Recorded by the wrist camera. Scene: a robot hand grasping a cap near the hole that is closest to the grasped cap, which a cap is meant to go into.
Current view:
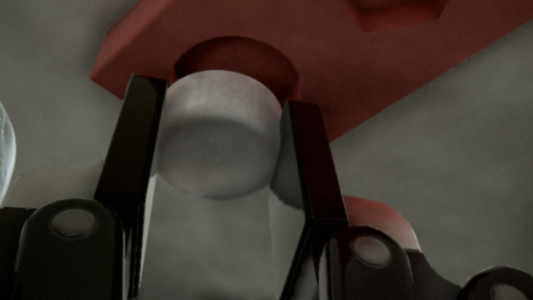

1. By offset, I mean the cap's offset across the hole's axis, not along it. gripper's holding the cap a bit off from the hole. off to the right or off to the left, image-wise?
to the left
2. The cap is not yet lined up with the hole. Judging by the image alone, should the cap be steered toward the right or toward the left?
Toward the right
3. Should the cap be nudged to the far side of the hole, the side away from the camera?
No
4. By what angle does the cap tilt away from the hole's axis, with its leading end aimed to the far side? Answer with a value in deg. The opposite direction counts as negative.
+0.1
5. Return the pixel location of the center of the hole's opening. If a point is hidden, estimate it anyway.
[235, 90]
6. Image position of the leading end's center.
[220, 119]
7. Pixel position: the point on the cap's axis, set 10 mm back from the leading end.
[217, 152]
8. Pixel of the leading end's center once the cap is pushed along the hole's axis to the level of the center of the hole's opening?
[222, 103]
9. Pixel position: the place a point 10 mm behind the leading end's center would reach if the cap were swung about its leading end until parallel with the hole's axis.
[217, 152]
